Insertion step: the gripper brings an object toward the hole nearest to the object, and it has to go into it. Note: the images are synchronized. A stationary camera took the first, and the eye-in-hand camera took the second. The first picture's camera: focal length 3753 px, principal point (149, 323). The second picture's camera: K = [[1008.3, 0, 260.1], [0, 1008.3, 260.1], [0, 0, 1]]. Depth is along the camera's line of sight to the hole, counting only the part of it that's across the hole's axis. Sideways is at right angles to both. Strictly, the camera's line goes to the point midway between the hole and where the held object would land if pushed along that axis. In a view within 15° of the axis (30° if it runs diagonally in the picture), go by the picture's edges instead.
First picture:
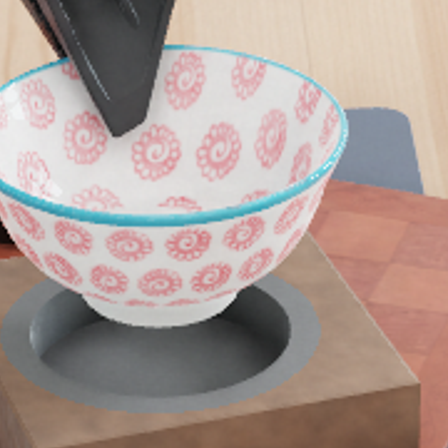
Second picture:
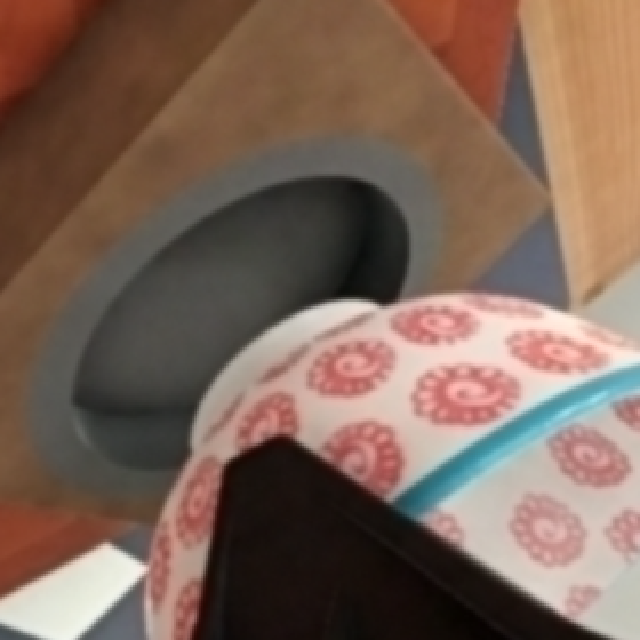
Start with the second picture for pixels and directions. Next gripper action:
Move the object 1.4 mm towards the camera. Then push it straight in.
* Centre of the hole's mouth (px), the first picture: (160, 330)
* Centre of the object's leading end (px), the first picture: (160, 289)
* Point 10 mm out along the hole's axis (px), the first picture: (159, 303)
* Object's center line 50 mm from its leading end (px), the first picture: (156, 151)
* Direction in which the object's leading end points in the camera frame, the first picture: [0.03, 0.87, 0.50]
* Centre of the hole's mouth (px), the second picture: (252, 335)
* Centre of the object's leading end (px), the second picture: (294, 388)
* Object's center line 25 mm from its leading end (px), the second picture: (362, 478)
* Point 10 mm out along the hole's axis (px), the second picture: (276, 366)
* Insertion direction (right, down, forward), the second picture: [-0.52, -0.62, 0.59]
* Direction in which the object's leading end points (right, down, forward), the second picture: [-0.51, -0.63, 0.59]
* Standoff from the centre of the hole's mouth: 15.9 mm
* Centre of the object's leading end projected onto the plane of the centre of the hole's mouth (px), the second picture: (255, 337)
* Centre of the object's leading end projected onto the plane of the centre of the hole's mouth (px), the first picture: (161, 332)
